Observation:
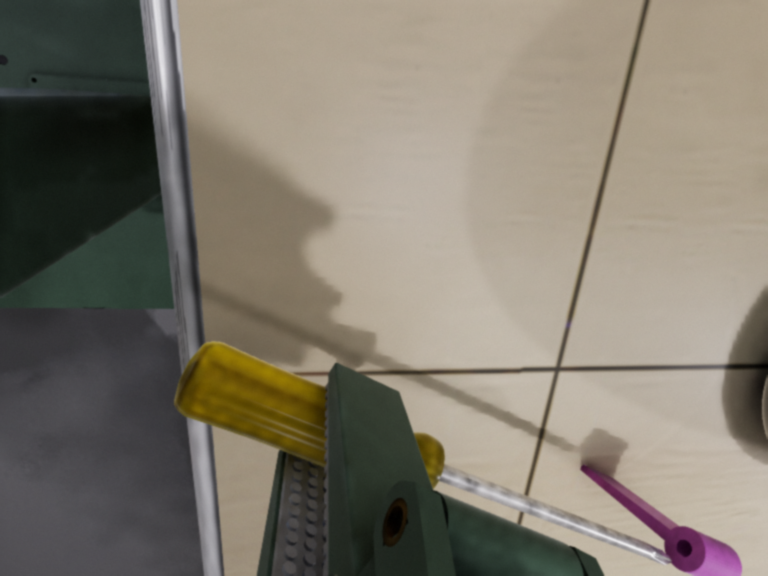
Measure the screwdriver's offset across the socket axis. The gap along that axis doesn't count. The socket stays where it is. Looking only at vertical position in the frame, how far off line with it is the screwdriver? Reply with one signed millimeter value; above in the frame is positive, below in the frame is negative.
-6.7 mm
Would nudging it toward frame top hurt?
No
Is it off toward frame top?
No
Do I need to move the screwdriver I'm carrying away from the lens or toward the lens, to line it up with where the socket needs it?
I need to move it toward the lens.
